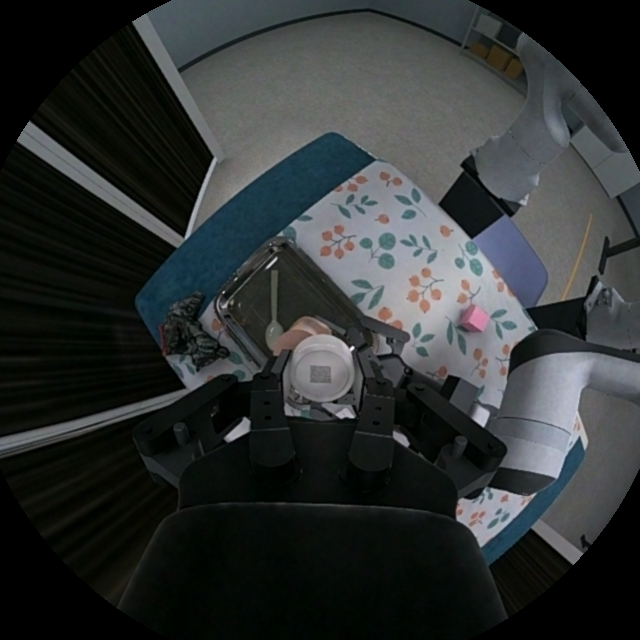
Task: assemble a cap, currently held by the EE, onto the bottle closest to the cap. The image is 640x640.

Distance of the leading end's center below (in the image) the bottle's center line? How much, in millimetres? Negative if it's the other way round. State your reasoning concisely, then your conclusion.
Leading end at (322, 363), bottle at (297, 353)
Gap along the axis ≈ 17.0 mm
Pushed straight on, it lands at (322, 361)
Its miss has a component of 6.9 px down in the image
Scale that way ≈ 1.33 px/mm
Offset = 6.9 / 1.33 = 5.2 mm
Answer: 5.2

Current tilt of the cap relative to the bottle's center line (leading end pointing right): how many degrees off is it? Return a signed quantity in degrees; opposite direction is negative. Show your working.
Leading end at (322, 363)
10 mm back along its center line: (322, 369)
If it were straight, that would be at (321, 364)
The difference has a component of 0.2 px right
At about 1.57 px/mm, that's 0.2 / 1.57 = 0.1 mm
Its tail end leans asin(0.1 / 10) = 1° that way, so its leading end points left
Answer: -1

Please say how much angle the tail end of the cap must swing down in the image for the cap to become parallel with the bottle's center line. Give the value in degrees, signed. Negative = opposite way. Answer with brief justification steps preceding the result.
Leading end at (322, 363)
10 mm back along its center line: (322, 369)
If it were straight, that would be at (321, 364)
The difference has a component of 5.4 px down in the image
At about 1.55 px/mm, that's 5.4 / 1.55 = 3.5 mm
Its tail end leans asin(3.5 / 10) = 20° that way, so its leading end points up in the image
Answer: -20

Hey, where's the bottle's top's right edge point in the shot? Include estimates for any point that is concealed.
(321, 354)

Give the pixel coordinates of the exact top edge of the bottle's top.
(297, 329)

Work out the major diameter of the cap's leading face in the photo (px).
61

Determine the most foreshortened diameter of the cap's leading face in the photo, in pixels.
54

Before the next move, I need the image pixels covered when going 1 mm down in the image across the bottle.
1.3

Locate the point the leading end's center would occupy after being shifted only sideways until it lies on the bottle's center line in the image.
(293, 355)
